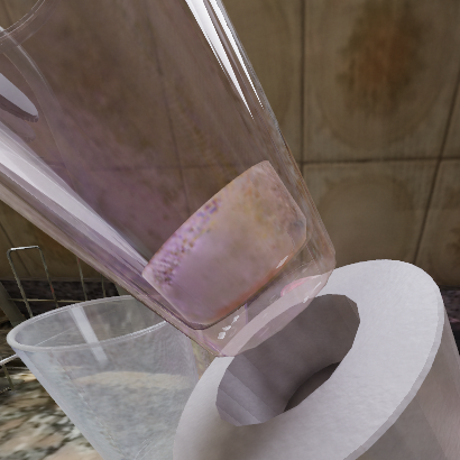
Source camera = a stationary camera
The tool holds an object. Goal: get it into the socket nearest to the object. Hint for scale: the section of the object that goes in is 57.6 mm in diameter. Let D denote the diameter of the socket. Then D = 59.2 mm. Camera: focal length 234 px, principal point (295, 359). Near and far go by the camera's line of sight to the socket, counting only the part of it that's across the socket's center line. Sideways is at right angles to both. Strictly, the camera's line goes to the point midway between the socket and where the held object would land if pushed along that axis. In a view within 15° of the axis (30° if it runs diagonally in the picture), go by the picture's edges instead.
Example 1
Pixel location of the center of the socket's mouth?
(280, 349)
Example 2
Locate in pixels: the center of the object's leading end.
(273, 304)
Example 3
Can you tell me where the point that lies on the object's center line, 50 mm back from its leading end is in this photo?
(137, 139)
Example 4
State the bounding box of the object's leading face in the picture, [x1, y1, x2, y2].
[217, 255, 338, 360]
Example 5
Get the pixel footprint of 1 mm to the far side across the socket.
1.3
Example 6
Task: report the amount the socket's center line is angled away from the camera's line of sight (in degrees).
63.5°
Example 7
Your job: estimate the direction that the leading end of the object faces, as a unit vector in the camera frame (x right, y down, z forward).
[0.59, 0.66, 0.47]
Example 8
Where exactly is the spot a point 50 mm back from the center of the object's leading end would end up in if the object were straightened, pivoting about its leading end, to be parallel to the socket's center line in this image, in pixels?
(138, 133)
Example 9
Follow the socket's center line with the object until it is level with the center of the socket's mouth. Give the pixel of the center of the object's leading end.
(294, 331)
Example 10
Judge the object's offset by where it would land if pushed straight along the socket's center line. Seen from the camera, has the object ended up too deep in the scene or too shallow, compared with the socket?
Too deep
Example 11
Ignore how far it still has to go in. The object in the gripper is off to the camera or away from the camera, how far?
Away from the camera, 4 mm.
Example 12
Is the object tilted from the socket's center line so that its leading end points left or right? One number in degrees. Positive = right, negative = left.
1.2
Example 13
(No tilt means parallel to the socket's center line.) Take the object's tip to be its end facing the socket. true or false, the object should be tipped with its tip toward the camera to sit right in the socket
false
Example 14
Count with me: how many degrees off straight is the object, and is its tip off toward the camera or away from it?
2.2 degrees, toward the camera.
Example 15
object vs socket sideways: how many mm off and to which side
8 mm, right
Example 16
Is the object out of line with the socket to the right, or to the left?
right
